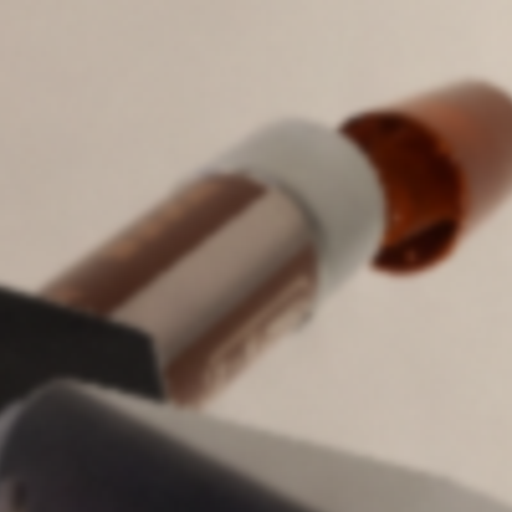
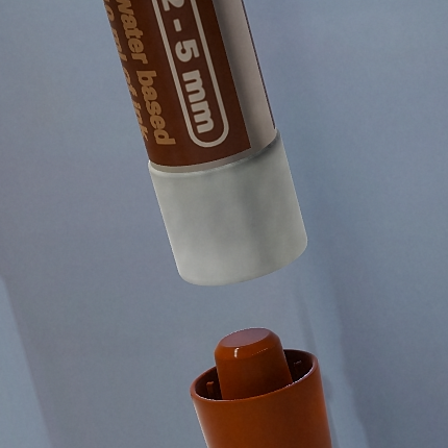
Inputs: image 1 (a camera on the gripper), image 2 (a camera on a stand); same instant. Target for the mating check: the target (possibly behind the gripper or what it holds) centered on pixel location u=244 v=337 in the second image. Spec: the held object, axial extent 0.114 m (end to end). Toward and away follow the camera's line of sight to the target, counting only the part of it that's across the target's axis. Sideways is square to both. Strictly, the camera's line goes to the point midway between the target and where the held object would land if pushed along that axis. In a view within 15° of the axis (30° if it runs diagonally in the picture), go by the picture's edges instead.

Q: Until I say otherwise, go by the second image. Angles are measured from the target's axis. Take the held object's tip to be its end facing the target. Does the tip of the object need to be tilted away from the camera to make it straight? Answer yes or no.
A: no

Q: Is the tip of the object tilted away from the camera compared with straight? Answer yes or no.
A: yes

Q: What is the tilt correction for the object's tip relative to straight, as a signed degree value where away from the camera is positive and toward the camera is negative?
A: -5°

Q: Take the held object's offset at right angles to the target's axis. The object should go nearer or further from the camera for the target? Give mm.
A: Nearer, 2.8 mm.

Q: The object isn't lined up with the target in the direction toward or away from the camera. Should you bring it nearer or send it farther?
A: Nearer

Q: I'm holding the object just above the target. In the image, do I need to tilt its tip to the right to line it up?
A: No

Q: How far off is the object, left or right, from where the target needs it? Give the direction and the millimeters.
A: 2.4 mm right

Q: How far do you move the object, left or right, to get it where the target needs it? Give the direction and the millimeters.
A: 2.4 mm left

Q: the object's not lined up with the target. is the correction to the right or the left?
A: to the left
